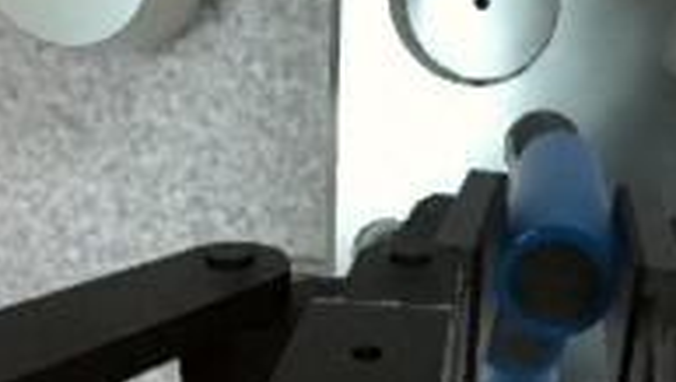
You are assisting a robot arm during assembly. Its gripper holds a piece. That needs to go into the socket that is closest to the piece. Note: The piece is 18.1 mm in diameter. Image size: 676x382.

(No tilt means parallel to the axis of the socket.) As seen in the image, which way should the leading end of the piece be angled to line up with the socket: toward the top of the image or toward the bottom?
bottom
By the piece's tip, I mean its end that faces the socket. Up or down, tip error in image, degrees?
Up 6°
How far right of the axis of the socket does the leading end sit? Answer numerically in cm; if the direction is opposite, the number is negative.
+0.43
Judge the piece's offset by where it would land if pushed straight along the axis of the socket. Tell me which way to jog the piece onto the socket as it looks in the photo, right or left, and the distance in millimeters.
Left, 4.3 millimeters
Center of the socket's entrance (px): (543, 150)
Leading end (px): (559, 170)
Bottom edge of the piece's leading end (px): (560, 210)
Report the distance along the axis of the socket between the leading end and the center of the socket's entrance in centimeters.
Can't tell exactly when looking along the axis: probably 1.60 to 3.60 cm. A look from the side would settle it.
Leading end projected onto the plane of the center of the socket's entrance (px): (561, 158)
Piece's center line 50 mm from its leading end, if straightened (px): (553, 220)
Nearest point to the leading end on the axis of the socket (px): (540, 161)
